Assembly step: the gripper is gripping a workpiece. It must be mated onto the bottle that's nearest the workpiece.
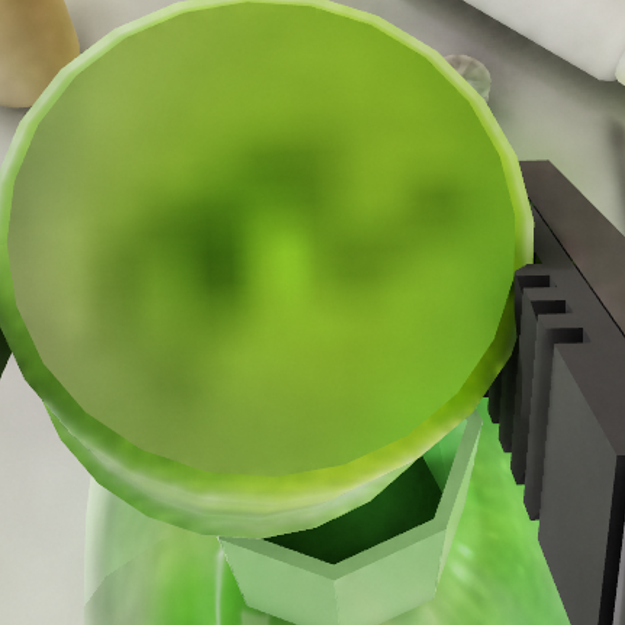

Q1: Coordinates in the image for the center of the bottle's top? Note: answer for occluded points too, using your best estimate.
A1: (327, 427)

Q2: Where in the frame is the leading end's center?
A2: (244, 324)

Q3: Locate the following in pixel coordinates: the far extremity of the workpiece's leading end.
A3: (219, 125)

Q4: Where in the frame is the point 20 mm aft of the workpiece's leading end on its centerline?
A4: (238, 260)

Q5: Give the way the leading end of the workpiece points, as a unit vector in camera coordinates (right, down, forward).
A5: [0.00, 0.21, 0.98]

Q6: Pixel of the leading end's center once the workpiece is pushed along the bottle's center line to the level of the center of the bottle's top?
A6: (262, 408)

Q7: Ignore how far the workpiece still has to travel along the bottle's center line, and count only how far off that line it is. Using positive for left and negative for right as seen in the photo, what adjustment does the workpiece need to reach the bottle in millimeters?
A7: -6 mm

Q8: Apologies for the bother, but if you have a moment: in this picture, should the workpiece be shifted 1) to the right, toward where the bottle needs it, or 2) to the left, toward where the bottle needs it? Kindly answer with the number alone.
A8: 1

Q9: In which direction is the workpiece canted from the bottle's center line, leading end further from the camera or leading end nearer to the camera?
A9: further

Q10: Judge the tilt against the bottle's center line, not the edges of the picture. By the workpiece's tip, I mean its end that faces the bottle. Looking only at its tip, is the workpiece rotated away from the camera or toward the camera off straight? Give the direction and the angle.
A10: Away from the camera, 13°

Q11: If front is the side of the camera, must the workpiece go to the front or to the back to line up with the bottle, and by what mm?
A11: To the front, 3 mm.

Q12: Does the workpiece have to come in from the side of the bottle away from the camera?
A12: Yes

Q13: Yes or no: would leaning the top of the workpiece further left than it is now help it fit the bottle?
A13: yes

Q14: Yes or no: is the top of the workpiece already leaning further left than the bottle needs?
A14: no
